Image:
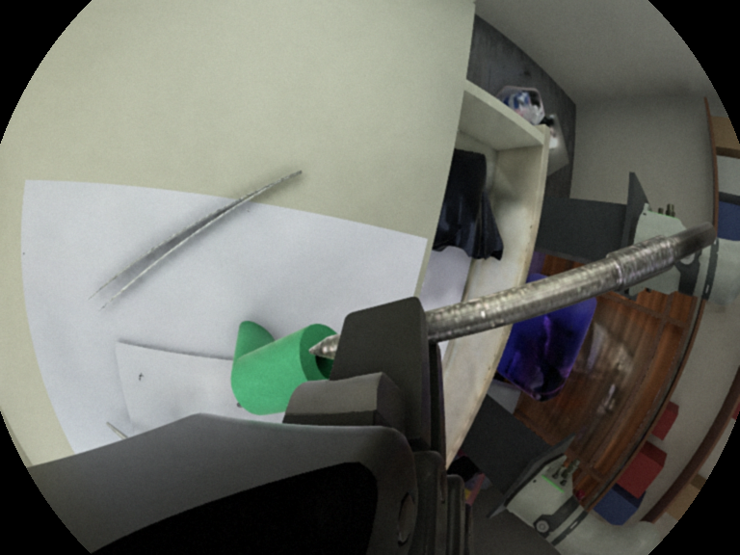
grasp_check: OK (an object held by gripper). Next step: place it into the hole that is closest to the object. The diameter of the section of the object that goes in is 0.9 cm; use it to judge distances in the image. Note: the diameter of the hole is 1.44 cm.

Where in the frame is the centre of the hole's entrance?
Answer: [329, 361]
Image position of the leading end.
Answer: [310, 351]
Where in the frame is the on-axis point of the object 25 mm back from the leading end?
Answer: [381, 338]
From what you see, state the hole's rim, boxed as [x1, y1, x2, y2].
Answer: [315, 342, 341, 380]
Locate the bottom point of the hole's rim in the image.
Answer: [336, 379]
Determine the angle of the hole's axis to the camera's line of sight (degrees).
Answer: 52
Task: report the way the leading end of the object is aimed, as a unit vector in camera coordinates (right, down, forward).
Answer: [-0.92, 0.26, 0.31]
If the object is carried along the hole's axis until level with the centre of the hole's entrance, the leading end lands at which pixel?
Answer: [304, 353]
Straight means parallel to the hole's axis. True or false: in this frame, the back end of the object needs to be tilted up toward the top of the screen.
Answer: True
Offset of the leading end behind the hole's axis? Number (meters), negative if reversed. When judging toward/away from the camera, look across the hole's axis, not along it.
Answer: -0.011
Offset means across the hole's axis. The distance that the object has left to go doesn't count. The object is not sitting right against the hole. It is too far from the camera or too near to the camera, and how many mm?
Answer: Too near to the camera, by 11 mm.
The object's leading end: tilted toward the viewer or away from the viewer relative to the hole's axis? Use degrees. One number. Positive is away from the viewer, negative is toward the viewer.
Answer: -7
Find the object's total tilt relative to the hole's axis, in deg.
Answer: 12
